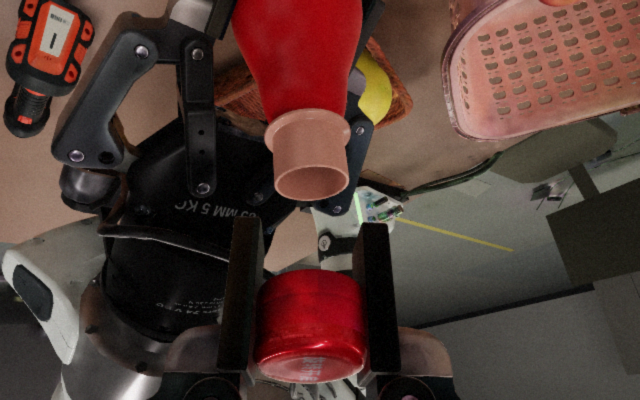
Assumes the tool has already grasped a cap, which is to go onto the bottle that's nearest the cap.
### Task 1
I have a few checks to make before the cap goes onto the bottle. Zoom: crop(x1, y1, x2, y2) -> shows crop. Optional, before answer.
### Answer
crop(60, 20, 440, 400)
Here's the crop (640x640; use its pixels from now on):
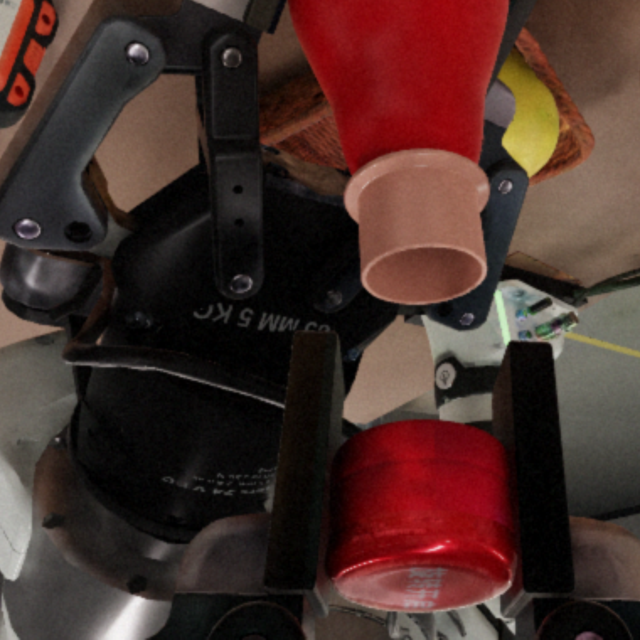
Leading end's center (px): (421, 463)
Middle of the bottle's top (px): (424, 277)
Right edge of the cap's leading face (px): (510, 460)
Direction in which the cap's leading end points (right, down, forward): [-0.03, -0.77, 0.64]
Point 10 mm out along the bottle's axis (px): (428, 326)
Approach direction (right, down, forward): [-0.08, -0.90, 0.43]
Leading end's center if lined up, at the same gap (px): (438, 467)
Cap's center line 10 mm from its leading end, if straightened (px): (425, 529)
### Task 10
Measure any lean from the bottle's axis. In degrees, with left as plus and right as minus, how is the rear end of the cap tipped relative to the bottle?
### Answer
+2.5°
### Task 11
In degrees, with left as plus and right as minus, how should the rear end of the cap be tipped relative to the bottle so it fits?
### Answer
-2.5°
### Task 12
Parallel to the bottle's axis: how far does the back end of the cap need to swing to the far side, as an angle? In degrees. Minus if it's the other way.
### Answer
14.2
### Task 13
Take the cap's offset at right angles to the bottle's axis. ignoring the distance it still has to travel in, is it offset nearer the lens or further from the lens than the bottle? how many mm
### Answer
nearer the lens, 4 mm
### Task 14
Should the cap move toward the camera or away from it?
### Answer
away
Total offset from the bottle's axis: 5 mm
